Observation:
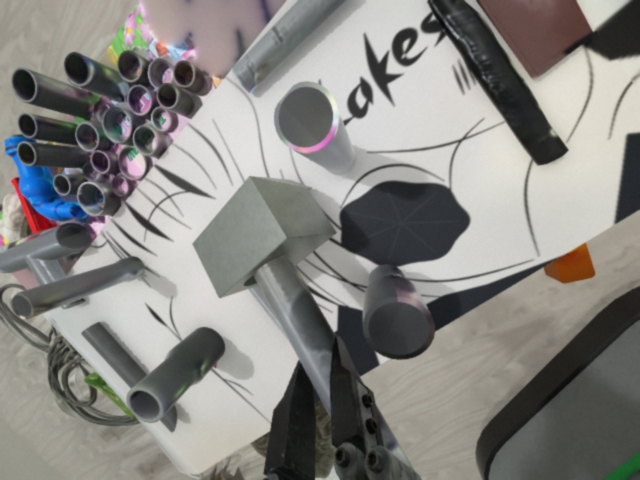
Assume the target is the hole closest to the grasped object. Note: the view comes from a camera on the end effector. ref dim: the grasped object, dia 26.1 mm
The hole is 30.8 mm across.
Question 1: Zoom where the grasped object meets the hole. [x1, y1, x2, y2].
[200, 210, 400, 410]
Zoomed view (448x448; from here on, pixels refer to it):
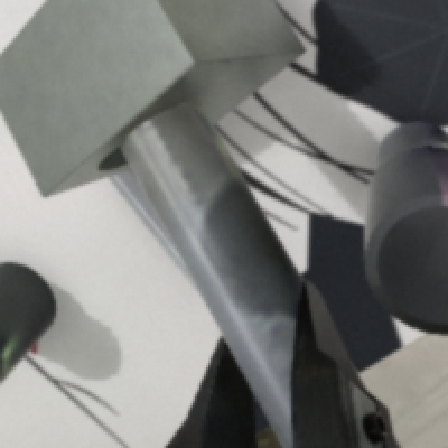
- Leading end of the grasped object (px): (161, 124)
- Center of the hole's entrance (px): (143, 145)
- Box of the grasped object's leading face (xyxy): [120, 100, 200, 148]
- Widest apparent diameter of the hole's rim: 100 px
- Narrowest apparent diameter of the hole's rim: 21 px
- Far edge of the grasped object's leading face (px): (164, 133)
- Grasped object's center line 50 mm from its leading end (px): (248, 279)
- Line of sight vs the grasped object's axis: 77°
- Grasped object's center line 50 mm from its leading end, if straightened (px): (249, 279)
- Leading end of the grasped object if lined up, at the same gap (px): (144, 148)
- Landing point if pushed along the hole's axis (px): (159, 121)

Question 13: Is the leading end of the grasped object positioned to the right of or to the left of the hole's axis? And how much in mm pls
Right, 8 mm

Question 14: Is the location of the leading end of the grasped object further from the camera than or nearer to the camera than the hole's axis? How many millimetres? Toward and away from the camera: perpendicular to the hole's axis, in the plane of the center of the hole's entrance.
Can't tell exactly from this view: probably between 20 mm nearer and 6 mm nearer. A closer look or another angle would help.
